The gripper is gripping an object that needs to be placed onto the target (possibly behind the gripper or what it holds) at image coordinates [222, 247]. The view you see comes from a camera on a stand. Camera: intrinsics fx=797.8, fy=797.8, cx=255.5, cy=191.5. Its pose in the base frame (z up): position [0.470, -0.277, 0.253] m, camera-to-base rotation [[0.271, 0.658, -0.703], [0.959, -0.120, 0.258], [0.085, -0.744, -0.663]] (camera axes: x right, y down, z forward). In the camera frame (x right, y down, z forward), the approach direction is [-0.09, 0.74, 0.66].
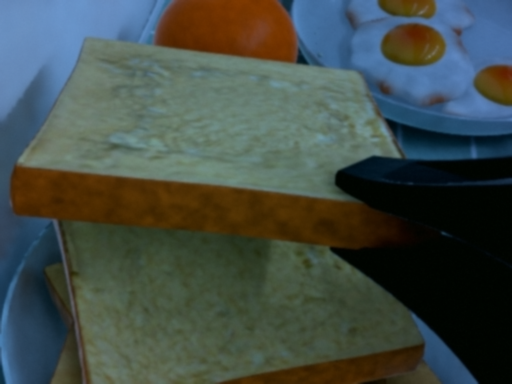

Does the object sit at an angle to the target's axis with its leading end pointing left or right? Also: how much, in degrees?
4° left
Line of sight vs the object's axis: 65°
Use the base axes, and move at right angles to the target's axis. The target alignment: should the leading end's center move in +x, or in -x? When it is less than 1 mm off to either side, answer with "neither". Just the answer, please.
+x
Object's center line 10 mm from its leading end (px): [229, 122]
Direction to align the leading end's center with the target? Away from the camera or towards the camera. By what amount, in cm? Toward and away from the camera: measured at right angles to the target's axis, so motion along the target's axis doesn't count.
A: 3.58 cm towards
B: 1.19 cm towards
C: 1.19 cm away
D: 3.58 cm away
B
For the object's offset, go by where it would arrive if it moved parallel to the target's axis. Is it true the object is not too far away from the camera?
No
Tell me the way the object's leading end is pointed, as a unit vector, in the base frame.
[0.20, -0.13, -0.97]
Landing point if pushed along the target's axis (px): [219, 224]
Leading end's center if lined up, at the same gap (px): [228, 173]
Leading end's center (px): [225, 149]
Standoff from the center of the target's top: 3.49 cm
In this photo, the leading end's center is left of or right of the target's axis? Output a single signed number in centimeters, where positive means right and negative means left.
-0.19
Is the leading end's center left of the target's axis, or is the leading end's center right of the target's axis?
Left
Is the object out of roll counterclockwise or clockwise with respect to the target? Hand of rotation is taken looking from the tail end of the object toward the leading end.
Clockwise
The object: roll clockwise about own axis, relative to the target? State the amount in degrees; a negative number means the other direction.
15
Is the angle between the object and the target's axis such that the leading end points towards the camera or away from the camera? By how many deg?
14° towards
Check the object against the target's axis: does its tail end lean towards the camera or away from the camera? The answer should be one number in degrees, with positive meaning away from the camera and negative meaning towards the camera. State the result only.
14
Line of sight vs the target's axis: 44°
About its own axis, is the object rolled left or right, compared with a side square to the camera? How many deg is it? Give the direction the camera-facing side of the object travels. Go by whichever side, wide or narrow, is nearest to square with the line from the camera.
4° right
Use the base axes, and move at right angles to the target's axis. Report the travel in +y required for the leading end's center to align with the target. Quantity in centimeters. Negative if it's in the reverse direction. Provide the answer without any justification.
-0.17
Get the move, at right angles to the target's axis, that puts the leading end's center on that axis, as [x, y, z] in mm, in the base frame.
[11.9, -1.7, 0.0]
